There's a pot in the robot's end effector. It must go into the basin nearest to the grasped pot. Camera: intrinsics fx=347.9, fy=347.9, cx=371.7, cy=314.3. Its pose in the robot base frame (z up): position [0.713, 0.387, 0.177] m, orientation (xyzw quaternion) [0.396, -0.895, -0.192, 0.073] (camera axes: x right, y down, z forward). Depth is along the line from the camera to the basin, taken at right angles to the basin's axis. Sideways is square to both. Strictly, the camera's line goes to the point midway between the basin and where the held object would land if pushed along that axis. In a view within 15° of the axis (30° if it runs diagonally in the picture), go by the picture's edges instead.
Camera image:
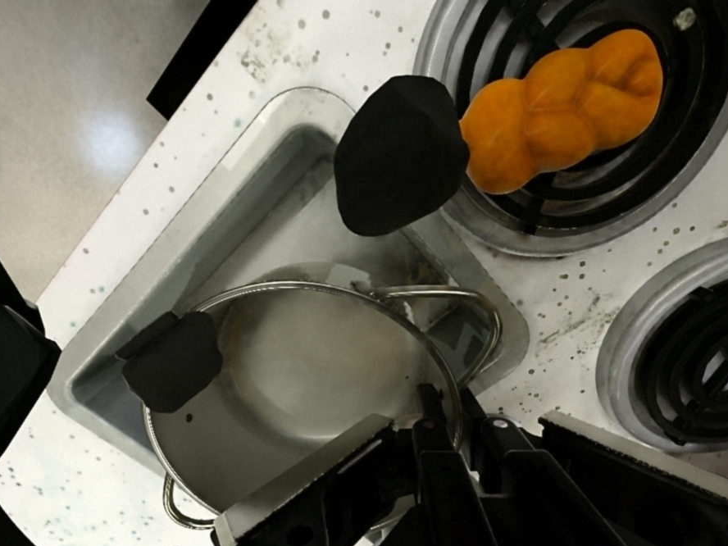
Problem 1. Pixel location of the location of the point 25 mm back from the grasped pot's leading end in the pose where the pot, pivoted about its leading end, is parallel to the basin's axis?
(317, 384)
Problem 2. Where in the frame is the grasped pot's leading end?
(324, 358)
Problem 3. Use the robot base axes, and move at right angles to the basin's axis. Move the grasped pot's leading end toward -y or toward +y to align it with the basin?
+y
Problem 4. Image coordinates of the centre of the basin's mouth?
(276, 372)
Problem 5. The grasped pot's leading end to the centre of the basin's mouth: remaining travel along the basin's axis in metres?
0.0029 m
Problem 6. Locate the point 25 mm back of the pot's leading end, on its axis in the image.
(317, 383)
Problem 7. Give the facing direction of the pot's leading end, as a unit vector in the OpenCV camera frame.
[0.01, -0.38, 0.92]
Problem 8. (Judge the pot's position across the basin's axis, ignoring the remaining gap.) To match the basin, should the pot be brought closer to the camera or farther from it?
Farther
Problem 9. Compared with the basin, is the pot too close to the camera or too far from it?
Too close
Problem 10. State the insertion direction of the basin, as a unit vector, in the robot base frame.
[0.00, 0.00, -1.00]
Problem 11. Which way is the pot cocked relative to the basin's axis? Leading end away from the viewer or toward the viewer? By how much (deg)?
Away, 1°
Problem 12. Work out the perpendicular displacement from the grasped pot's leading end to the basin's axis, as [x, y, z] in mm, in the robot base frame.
[11.9, 29.3, 0.0]
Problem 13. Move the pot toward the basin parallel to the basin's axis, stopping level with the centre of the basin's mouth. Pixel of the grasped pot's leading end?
(325, 356)
